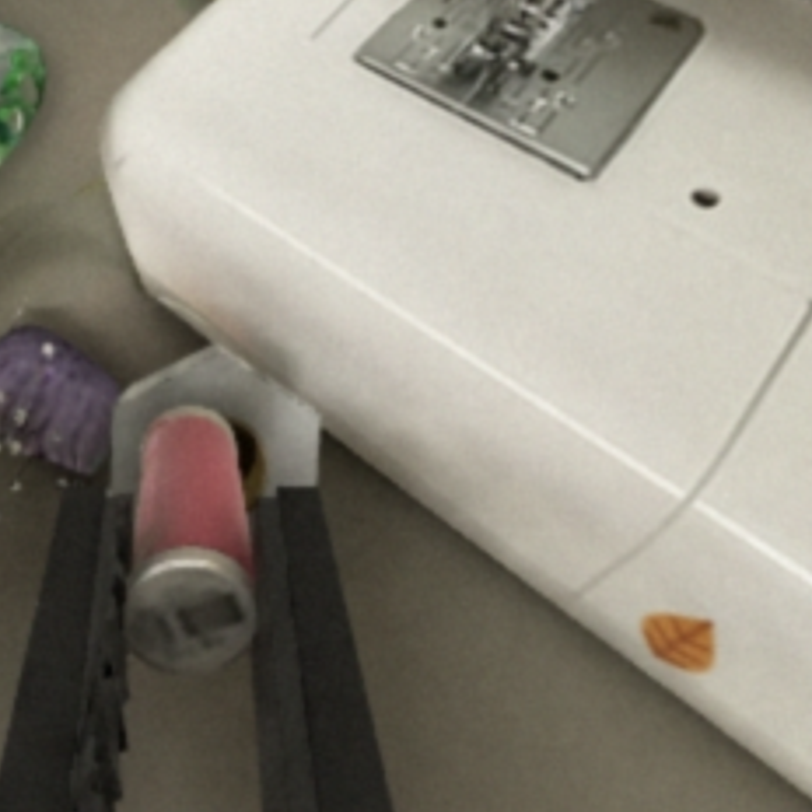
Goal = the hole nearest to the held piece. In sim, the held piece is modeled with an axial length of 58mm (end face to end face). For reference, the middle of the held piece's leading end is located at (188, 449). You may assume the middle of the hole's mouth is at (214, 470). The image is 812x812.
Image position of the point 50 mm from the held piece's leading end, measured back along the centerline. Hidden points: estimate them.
(189, 590)

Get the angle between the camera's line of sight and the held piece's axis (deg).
26 deg

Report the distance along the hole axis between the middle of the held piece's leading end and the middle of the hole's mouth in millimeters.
Hard to tell from nearly end-on: about 0 to 17 mm. A side view would help.

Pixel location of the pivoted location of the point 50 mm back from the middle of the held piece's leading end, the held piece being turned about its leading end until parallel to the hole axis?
(185, 514)

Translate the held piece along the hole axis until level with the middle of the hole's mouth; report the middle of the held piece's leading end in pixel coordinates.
(188, 446)

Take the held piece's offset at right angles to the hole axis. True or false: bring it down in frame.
True

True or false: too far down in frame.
False

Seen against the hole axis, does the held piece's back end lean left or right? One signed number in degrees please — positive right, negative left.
1

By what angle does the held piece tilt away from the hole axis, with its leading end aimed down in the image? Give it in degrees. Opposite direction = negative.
-15
